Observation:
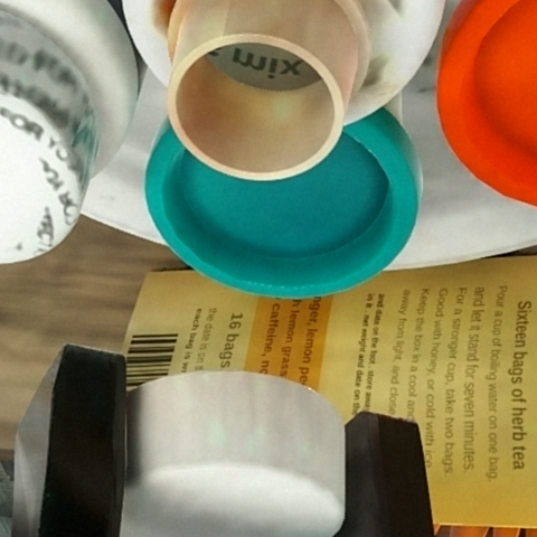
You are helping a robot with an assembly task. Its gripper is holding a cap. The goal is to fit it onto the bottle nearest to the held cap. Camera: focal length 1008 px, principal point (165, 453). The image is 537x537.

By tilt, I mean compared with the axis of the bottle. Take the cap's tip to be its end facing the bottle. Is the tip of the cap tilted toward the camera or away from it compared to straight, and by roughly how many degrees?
Toward the camera, 3.6°
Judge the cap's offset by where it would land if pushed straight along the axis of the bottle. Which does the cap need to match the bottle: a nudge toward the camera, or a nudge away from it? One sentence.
It needs a nudge toward the camera.
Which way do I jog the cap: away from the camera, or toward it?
toward
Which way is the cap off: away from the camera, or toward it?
away
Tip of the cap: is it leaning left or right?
Left.
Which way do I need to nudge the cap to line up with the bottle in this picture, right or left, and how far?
Left, 4.4 mm
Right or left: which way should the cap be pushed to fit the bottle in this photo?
It should be pushed to the left.
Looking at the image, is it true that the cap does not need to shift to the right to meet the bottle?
Yes
